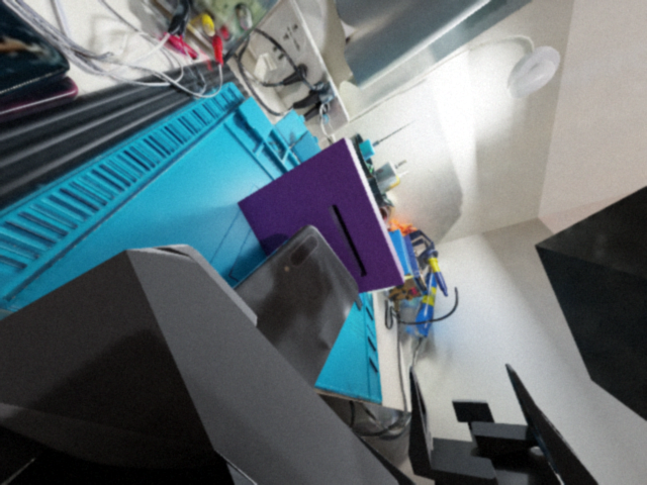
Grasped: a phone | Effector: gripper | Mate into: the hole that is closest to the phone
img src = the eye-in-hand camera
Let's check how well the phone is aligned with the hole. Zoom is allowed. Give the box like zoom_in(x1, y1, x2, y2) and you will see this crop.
zoom_in(190, 140, 420, 370)
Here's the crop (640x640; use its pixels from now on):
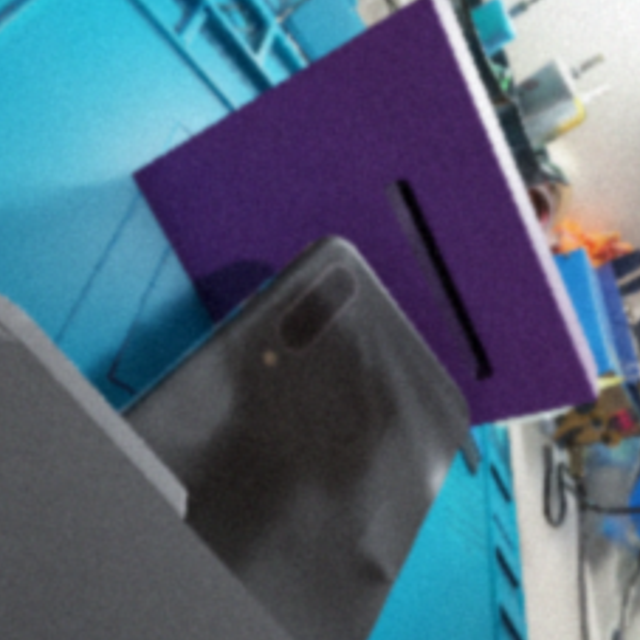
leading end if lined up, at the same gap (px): (423, 311)
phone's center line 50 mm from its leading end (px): (316, 444)
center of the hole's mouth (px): (440, 284)
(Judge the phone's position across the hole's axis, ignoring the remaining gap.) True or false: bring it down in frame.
False
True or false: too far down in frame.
True
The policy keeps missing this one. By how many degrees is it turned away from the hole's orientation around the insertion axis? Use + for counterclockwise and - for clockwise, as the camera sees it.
8°
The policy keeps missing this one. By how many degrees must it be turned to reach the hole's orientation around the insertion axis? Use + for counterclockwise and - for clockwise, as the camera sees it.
-8°
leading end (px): (403, 324)
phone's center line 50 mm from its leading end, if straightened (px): (342, 416)
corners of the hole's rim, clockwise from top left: (382, 186), (405, 175), (496, 376), (472, 382)
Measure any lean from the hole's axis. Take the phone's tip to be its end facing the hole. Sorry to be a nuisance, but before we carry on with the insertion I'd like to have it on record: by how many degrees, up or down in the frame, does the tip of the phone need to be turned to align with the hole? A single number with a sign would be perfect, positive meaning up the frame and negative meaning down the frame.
-13°
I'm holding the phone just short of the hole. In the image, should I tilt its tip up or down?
Down
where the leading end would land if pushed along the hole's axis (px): (423, 296)
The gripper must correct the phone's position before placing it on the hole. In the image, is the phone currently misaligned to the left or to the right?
To the left
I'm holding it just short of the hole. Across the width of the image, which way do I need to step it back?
To the right.
